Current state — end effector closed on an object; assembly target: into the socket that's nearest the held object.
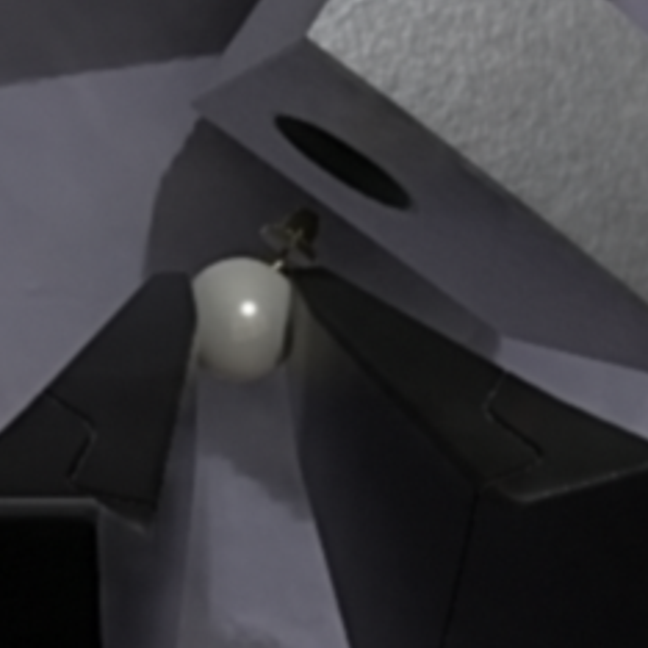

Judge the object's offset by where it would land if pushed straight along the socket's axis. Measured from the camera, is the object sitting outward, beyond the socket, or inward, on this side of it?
Outward
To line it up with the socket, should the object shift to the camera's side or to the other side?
the camera's side
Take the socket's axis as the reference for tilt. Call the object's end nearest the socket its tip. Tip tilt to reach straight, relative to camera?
6° toward the camera.
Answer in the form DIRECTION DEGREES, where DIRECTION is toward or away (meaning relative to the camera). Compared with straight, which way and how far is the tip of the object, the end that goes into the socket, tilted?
away 6
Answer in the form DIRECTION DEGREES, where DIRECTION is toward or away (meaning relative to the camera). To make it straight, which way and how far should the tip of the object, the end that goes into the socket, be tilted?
toward 6
